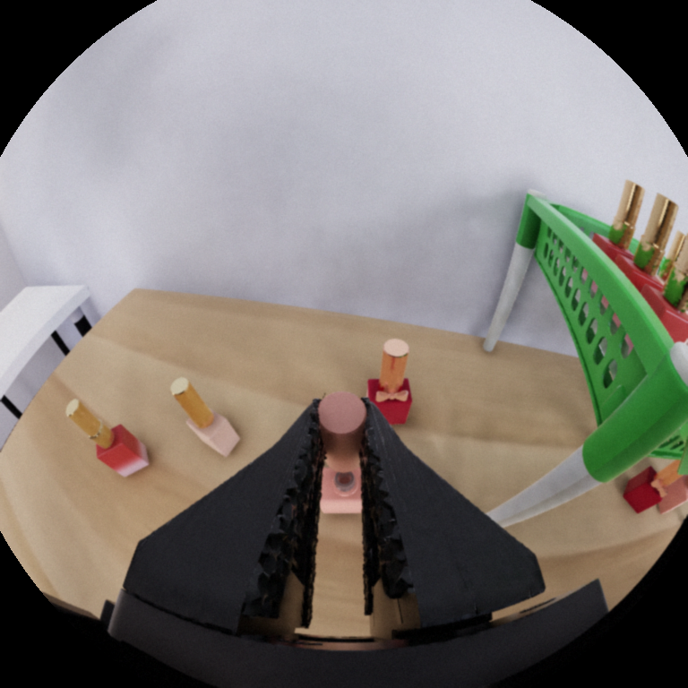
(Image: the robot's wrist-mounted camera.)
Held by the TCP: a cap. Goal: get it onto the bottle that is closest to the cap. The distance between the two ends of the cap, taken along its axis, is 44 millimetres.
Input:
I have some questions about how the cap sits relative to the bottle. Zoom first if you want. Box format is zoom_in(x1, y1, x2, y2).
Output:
zoom_in(300, 400, 410, 510)
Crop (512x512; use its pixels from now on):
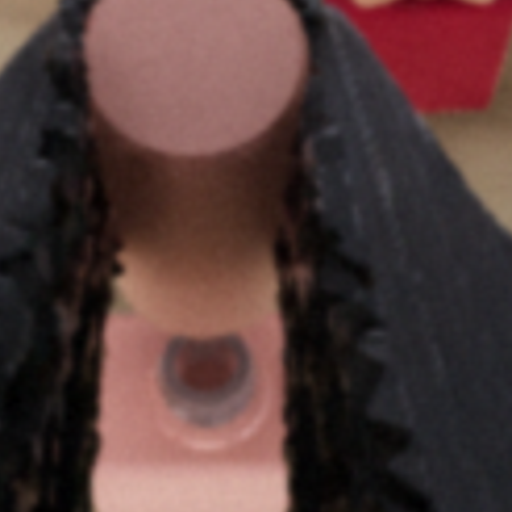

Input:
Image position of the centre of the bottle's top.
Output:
(205, 363)

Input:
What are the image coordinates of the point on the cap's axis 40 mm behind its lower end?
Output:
(193, 80)

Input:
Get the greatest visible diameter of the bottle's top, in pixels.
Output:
91 px

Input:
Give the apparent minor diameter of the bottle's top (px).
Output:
83 px

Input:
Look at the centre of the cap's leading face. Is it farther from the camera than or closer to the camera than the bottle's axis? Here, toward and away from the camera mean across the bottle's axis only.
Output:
Farther

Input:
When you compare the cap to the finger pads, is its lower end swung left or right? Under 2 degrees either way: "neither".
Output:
neither

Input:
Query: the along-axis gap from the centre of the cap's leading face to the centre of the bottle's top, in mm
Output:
26 mm

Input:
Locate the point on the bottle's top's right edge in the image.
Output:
(251, 359)

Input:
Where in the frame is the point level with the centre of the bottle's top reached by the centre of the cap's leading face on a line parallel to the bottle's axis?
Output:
(209, 338)

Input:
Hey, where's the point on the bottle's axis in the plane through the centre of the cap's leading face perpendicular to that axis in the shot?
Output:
(198, 282)

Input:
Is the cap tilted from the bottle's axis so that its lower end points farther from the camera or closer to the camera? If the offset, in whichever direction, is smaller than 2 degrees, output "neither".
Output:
Farther

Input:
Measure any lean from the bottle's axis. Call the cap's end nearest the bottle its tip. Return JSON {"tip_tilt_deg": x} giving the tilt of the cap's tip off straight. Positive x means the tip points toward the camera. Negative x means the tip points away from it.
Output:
{"tip_tilt_deg": -6}

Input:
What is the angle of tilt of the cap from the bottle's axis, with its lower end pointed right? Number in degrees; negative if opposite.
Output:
0

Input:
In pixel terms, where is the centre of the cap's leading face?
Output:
(202, 252)

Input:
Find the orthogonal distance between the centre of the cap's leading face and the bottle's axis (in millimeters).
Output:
3 mm
